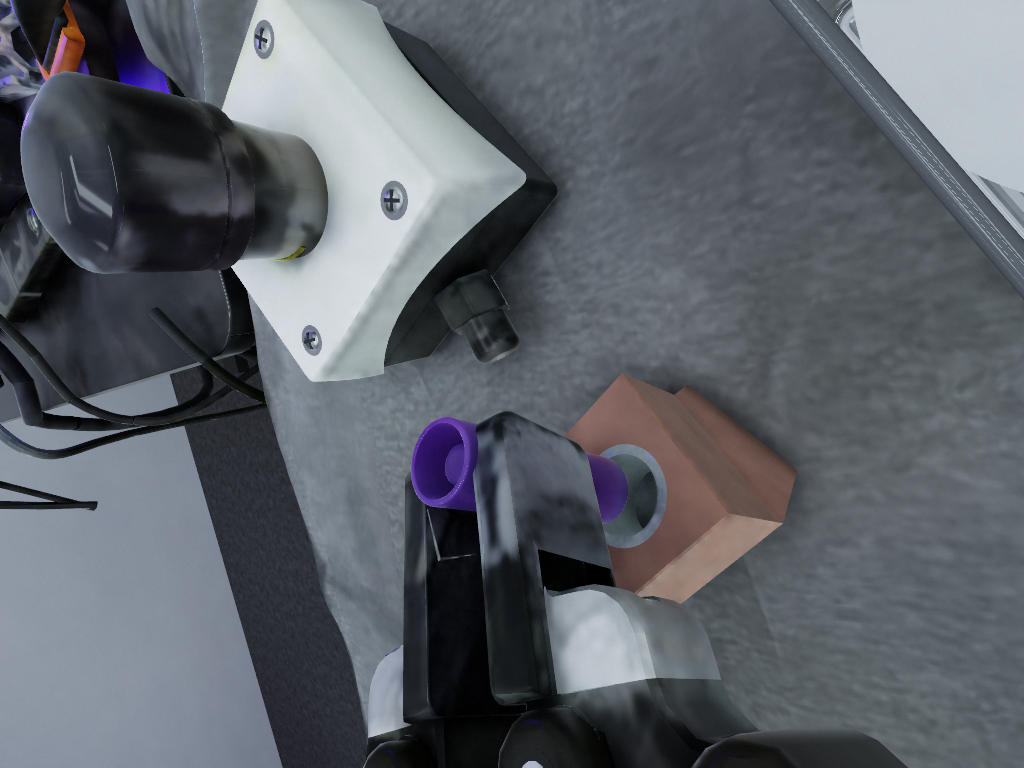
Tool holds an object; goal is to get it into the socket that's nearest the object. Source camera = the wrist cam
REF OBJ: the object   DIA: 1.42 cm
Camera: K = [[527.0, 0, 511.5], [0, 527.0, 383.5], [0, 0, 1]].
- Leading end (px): [599, 490]
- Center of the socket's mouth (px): [621, 494]
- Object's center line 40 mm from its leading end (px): [460, 464]
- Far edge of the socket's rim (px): [590, 489]
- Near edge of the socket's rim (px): [657, 501]
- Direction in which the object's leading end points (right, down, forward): [0.67, 0.24, 0.70]
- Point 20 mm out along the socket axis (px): [558, 483]
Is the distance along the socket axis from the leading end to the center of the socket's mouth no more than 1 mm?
No
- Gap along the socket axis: 5.3 mm
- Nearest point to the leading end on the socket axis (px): [606, 492]
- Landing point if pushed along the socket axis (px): [614, 493]
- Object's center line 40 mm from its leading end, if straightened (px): [445, 462]
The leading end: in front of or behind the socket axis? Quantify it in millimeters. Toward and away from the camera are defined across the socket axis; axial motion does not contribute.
Behind, 1.9 mm
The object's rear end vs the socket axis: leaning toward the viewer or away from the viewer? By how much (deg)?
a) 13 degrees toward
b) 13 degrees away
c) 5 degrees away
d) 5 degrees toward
d
